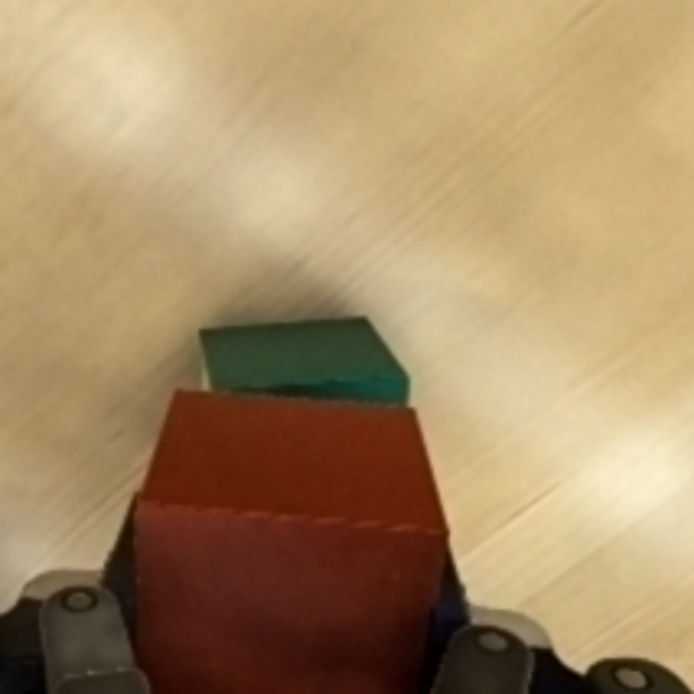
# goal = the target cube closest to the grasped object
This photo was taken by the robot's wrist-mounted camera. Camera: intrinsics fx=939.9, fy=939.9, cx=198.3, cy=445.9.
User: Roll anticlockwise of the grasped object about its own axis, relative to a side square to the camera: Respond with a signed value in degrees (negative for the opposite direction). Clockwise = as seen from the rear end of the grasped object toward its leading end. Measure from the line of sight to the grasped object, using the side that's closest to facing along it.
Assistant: -3
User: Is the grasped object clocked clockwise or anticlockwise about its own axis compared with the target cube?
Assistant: Clockwise
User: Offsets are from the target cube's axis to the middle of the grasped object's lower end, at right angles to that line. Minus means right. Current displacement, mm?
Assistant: 8 mm
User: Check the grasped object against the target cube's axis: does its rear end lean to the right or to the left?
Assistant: Left
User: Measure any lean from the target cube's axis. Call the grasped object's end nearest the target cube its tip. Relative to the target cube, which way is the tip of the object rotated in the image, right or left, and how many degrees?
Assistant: Right, 9 degrees
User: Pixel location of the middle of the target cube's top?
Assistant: x=311, y=473
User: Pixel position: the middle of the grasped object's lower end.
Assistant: x=284, y=503
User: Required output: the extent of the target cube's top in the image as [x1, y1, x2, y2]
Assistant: [209, 375, 411, 564]
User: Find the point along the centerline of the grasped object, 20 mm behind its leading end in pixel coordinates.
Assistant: x=282, y=552
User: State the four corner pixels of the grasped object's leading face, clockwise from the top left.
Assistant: x=173, y=387, x=416, y=405, x=385, y=610, x=166, y=590
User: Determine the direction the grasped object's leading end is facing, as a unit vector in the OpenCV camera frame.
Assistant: [0.10, -0.42, 0.90]
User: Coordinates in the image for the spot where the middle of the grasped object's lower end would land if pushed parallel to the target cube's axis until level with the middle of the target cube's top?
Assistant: x=275, y=476
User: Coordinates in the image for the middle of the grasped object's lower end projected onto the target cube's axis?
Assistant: x=321, y=501
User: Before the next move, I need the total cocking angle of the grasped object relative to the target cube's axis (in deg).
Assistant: 9
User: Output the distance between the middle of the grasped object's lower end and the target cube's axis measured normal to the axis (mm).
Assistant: 8
